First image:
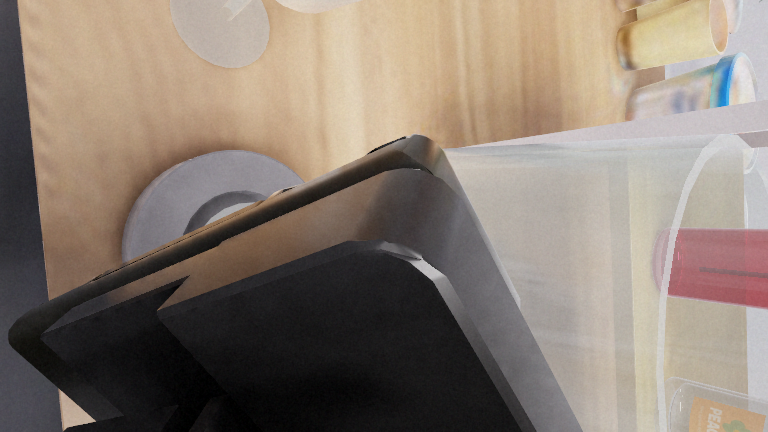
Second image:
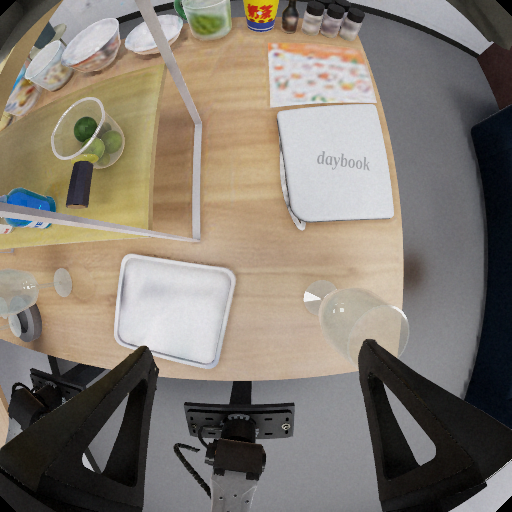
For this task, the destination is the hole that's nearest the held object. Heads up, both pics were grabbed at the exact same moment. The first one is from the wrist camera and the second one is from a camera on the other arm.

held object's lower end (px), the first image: x=252, y=261
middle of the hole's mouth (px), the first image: x=243, y=249
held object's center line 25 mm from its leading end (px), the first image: x=272, y=264
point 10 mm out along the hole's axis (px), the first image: x=250, y=250
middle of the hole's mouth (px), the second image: x=20, y=319
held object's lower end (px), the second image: x=14, y=324
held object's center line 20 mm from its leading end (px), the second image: x=8, y=326
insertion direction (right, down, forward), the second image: [0.00, -0.02, 1.00]
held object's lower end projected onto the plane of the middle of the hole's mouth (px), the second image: x=21, y=321
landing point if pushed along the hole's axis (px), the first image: x=235, y=257
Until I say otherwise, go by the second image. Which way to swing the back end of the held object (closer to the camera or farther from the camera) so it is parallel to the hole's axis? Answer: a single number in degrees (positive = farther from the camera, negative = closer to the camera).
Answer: -1
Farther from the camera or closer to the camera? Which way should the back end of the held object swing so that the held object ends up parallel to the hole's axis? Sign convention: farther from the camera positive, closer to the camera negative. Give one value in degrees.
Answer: -1
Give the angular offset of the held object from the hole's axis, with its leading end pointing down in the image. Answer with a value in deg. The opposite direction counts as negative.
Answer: 0
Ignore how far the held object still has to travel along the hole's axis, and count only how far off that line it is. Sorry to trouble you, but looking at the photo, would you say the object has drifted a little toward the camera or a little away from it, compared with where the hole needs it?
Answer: toward
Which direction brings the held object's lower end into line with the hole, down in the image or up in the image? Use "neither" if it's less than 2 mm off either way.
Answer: up
